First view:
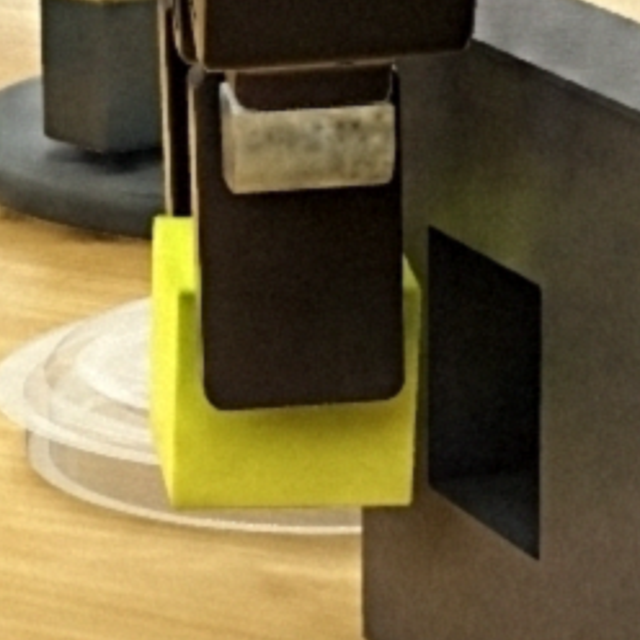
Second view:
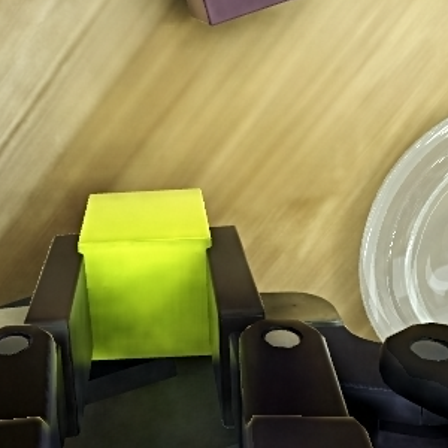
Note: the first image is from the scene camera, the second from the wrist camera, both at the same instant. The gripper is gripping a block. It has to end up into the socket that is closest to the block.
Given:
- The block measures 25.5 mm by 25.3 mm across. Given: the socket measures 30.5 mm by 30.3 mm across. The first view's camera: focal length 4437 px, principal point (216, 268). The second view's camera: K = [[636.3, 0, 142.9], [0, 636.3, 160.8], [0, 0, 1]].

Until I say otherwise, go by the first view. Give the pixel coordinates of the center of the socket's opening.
(482, 389)
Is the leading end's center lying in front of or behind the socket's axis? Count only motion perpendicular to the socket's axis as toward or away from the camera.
behind
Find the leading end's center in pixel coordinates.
(399, 357)
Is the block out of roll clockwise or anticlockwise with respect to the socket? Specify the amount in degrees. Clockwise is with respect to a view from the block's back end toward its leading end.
6° clockwise
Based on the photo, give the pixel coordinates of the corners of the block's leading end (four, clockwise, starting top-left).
(386, 211), (422, 288), (412, 507), (377, 421)
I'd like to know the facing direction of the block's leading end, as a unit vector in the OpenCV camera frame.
[0.99, -0.01, 0.12]
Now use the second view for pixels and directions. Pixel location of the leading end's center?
(151, 323)
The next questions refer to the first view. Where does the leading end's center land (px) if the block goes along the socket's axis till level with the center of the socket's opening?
(437, 352)
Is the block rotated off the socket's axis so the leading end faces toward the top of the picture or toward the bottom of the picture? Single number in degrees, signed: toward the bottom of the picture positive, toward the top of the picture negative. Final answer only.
5
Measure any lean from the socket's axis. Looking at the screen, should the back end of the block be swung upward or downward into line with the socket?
downward
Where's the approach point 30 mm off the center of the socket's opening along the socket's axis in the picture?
(225, 419)
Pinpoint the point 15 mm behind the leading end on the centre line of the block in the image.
(265, 359)
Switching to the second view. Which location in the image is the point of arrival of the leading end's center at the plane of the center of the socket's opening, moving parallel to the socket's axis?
(157, 340)
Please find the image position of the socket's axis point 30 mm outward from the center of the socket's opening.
(59, 239)
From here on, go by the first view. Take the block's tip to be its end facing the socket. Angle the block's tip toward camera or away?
away
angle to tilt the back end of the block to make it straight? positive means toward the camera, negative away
+13°
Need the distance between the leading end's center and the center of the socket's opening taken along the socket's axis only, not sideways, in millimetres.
4.6
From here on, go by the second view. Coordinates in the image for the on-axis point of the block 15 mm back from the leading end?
(147, 262)
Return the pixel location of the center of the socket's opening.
(104, 354)
